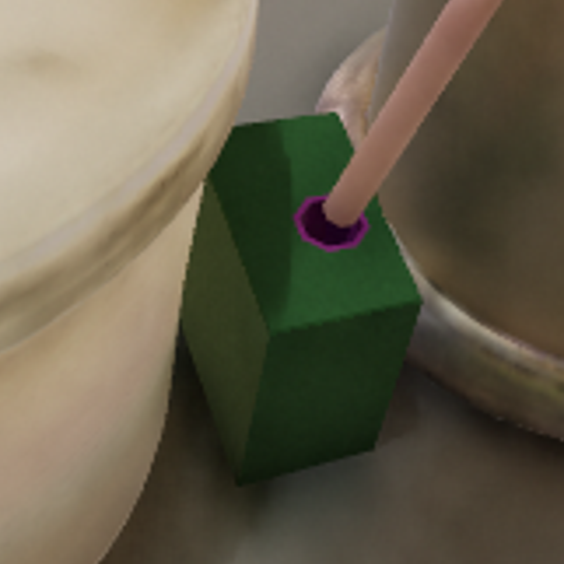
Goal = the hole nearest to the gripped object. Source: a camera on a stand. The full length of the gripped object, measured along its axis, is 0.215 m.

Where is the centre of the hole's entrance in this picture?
(331,222)

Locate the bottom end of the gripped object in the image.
(341,211)

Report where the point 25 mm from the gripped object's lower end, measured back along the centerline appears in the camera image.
(396,124)

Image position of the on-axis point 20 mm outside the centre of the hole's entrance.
(353,133)

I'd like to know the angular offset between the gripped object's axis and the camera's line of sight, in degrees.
34

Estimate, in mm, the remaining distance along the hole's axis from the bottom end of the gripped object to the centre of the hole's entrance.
2 mm

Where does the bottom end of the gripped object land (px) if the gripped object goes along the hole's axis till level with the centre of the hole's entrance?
(339,217)

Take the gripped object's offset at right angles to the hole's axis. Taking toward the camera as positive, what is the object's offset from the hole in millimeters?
-1 mm

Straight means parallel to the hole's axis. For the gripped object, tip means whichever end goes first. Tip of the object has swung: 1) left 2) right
1

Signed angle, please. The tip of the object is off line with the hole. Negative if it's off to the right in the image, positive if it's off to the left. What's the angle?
10°

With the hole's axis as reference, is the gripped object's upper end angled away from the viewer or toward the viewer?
Toward

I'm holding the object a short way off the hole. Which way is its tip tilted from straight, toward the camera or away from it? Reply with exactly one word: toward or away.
away
